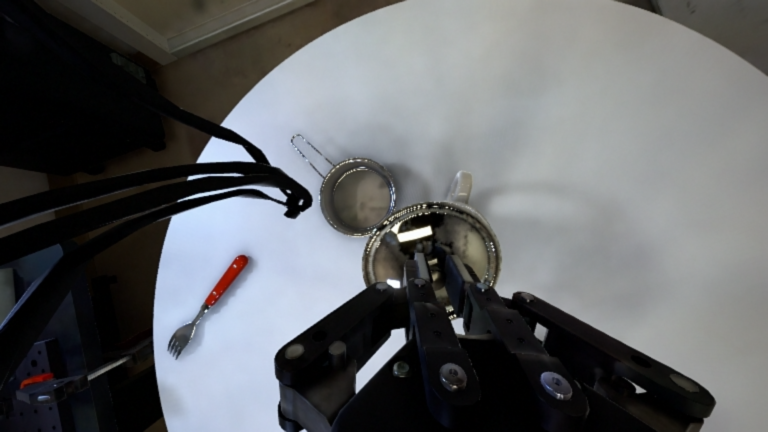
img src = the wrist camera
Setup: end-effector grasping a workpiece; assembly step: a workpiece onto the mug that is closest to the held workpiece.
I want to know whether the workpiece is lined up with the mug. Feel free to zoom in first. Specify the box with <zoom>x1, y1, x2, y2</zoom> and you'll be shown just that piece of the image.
<zoom>320, 140, 550, 370</zoom>
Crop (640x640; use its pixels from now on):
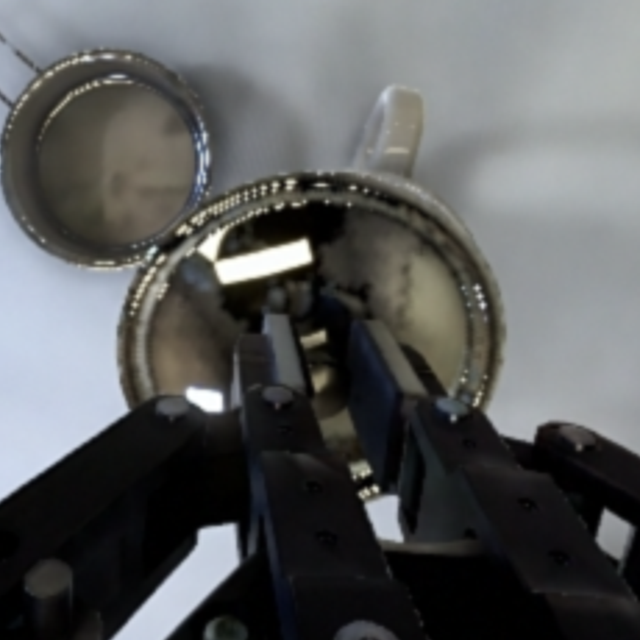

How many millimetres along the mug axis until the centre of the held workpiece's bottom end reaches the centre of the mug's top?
Hard to tell from nearly end-on: roughly 34 to 58 mm. A look from the side would help.

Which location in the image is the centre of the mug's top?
(356, 293)

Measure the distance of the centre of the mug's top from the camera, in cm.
23.2 cm

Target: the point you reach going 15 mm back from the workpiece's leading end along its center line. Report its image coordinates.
(315, 384)

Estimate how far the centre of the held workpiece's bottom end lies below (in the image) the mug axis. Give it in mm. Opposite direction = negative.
10.3

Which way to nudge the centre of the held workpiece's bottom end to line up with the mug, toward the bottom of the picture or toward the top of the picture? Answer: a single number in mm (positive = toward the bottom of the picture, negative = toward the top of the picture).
-10.3

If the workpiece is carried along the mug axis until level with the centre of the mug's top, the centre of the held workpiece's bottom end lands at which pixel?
(299, 324)

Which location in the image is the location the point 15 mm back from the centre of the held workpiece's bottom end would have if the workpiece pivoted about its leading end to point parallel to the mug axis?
(309, 363)

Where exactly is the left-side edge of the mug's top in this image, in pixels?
(229, 292)

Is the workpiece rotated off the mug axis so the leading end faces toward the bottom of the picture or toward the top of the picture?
Up

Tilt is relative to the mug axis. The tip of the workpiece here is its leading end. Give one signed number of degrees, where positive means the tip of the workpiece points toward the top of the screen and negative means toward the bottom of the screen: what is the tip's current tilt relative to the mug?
20

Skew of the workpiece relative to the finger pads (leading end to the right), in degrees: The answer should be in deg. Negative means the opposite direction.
-1

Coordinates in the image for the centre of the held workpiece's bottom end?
(306, 351)
